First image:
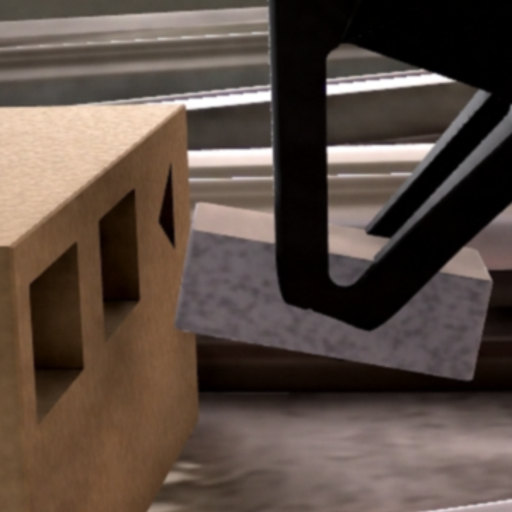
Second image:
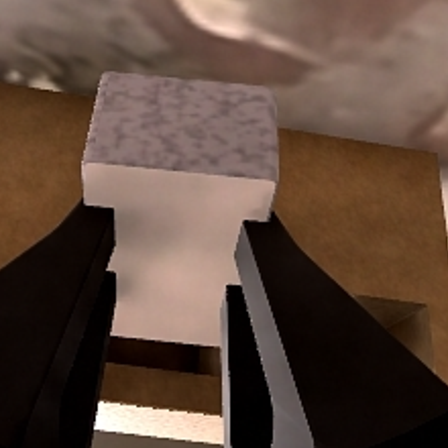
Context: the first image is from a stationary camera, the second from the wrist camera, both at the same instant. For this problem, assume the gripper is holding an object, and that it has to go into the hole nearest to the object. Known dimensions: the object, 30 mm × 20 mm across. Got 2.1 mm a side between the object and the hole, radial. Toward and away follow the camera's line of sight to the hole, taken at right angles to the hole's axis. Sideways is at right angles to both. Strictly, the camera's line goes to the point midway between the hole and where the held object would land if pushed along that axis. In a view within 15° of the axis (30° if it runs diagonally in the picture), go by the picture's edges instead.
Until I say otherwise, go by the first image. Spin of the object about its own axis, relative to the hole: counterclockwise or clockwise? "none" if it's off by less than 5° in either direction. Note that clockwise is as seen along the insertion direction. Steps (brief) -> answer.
Across its leading end, its midline runs from (176, 311) to (193, 214)
Matched to the hole, that would run from (177, 311) to (193, 214)
So it's rolled about 1° clockwise
Final answer: none
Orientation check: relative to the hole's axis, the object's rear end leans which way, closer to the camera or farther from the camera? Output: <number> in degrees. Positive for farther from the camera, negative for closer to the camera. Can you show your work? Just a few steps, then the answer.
If it were straight, the object would be seen about 80° from end-on
It's seen about 89° from end-on
Its rear end leans 89 - 80 = 9° farther from the camera, so its leading end points closer to the camera
Final answer: +9
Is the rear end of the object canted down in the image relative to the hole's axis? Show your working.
Leading end at (185, 263)
50 mm back along its center line: (435, 306)
If it were straight, that would be at (440, 262)
The difference has a component of 44.0 px down in the image
At about 5.12 px/mm, that's 44.0 / 5.12 = 8.6 mm
Its rear end leans asin(8.6 / 50) = 10° that way, so its leading end points up in the image
Final answer: yes
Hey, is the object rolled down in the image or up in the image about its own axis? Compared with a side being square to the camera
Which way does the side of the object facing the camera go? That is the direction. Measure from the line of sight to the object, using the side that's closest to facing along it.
down
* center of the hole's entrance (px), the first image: (120, 262)
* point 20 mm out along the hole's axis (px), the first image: (219, 262)
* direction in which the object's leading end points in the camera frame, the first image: [-0.98, -0.17, 0.06]
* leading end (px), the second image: (166, 299)
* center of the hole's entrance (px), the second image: (157, 315)
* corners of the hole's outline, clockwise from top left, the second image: (93, 257), (229, 276), (225, 377), (78, 358)
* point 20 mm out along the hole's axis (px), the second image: (171, 291)
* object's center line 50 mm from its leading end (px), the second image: (181, 153)
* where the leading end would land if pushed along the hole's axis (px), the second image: (158, 314)
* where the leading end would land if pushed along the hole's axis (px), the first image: (120, 263)
